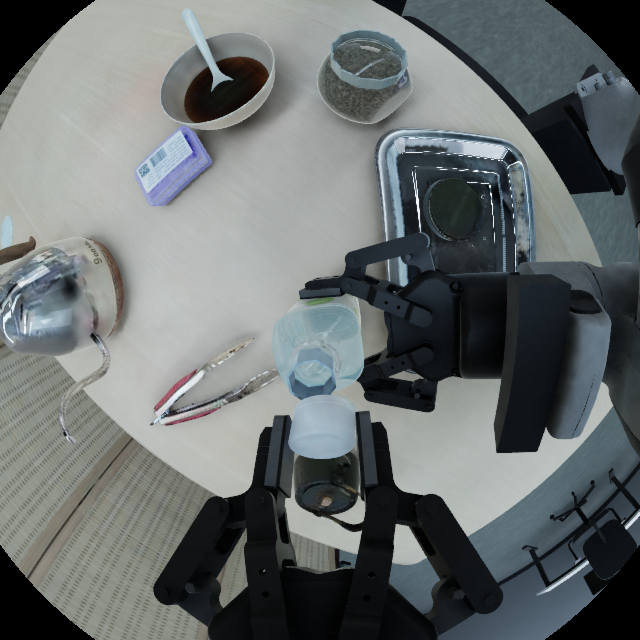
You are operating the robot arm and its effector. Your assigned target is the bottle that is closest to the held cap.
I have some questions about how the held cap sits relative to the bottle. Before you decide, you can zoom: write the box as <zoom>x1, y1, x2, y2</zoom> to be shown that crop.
<zoom>270, 310, 430, 470</zoom>
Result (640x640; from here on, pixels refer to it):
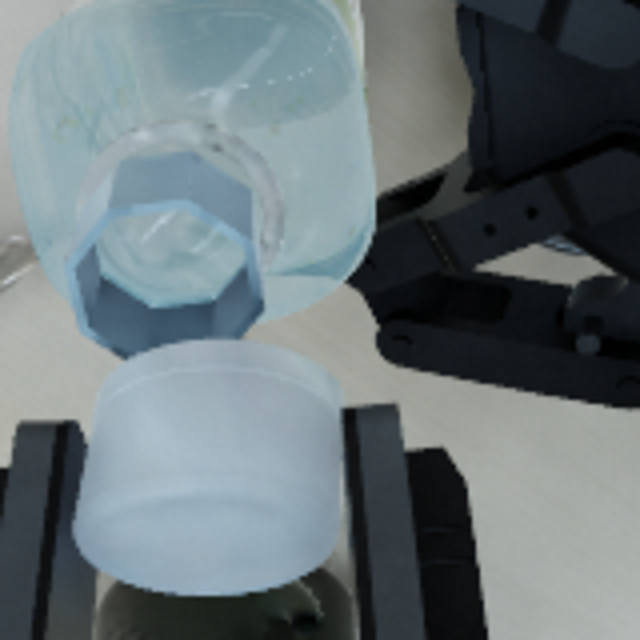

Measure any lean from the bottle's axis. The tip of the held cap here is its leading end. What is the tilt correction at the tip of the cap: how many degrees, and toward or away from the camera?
22° away from the camera

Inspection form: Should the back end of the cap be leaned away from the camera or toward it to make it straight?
The back end should be leaned 22° toward the camera.

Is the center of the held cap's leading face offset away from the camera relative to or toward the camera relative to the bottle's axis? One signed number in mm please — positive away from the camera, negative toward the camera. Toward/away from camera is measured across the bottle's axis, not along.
+10

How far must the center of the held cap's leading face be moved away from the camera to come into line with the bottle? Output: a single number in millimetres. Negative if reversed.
-10

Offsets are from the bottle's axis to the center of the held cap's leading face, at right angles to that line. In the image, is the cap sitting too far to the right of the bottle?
Yes
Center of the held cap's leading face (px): [220, 409]
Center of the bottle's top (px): [165, 289]
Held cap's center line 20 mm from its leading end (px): [219, 549]
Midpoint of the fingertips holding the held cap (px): [214, 492]
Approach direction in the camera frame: [0.03, -0.28, 0.96]
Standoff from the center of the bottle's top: 12 mm
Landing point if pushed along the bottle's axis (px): [221, 357]
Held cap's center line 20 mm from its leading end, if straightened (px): [218, 511]
